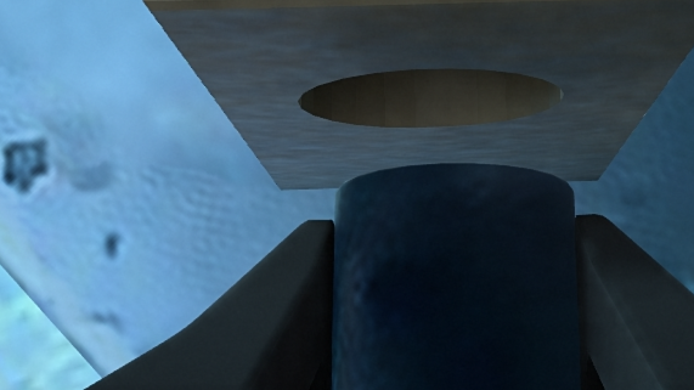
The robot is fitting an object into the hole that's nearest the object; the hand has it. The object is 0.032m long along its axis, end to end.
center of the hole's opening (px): (431, 101)
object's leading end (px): (454, 190)
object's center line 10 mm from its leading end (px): (455, 289)
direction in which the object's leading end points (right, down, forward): [-0.01, -0.94, 0.33]
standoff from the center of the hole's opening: 11 mm
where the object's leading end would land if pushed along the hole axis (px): (451, 84)
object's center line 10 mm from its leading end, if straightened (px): (457, 290)
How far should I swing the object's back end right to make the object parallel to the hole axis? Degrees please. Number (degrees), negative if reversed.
1
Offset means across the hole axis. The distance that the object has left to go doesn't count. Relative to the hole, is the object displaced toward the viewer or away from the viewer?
Toward the viewer
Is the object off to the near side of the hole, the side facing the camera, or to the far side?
near
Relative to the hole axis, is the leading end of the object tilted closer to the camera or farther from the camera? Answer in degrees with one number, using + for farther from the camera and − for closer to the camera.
4
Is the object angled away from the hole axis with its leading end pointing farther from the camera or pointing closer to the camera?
farther
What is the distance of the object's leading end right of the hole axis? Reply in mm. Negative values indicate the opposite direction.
2
